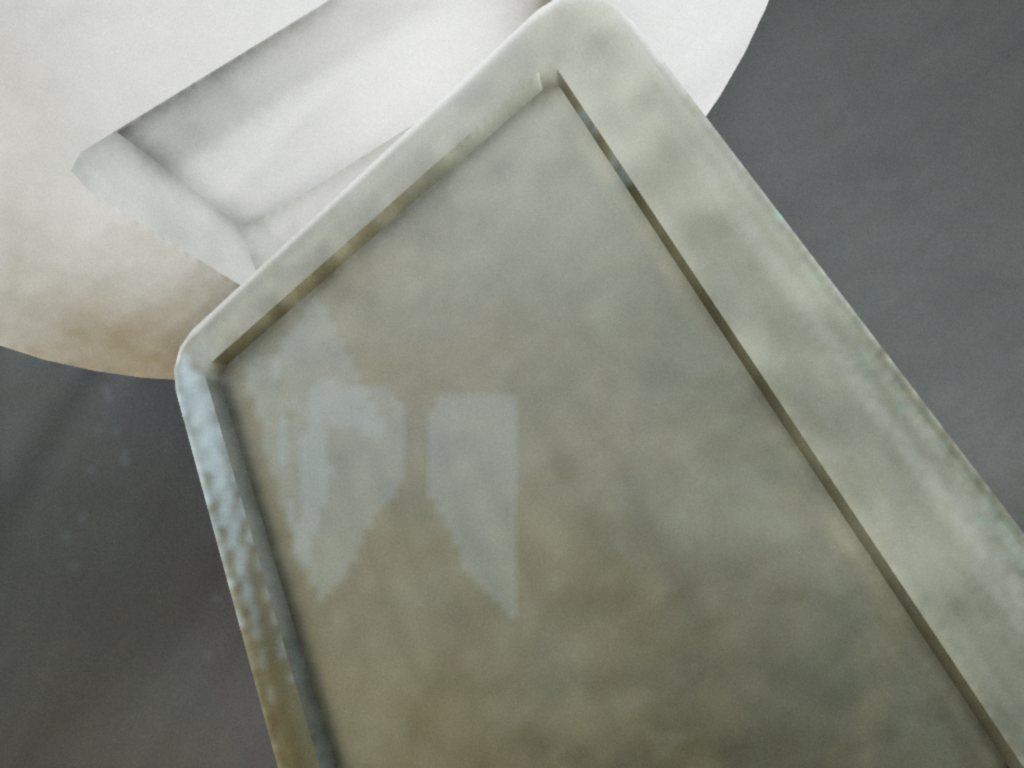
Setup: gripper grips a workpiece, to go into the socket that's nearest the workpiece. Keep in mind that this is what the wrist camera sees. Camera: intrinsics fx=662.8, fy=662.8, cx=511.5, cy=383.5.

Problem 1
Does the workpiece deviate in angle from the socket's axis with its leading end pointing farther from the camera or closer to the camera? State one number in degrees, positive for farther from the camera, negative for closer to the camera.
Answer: 2
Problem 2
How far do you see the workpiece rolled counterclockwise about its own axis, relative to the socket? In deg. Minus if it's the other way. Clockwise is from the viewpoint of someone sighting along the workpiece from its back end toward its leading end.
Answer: 16
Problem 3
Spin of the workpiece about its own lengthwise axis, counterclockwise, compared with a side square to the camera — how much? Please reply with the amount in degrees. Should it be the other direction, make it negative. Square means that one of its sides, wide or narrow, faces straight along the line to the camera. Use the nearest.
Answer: 22
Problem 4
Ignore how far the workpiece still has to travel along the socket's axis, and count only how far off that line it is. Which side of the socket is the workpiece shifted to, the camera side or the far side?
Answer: The far side, 2.2 mm.
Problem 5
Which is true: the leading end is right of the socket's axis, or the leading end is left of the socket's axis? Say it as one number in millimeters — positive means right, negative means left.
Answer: 0.4
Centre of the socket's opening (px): [384, 131]
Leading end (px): [442, 240]
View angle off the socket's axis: 46°
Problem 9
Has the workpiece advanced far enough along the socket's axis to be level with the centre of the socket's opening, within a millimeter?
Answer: No
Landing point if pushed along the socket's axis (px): [393, 142]
